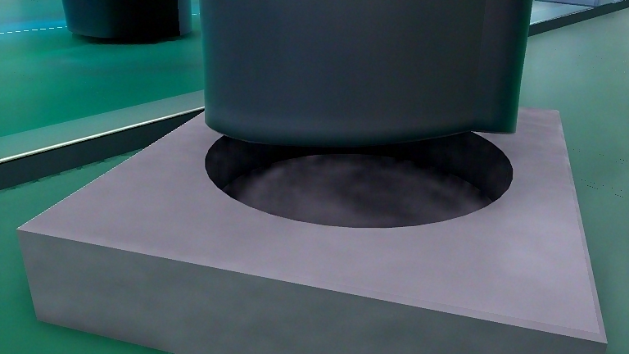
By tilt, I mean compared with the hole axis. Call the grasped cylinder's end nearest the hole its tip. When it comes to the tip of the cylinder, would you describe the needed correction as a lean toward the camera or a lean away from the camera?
Away
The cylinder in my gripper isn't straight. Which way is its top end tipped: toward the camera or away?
Away from the camera.
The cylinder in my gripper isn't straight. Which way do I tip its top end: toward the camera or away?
Toward the camera.
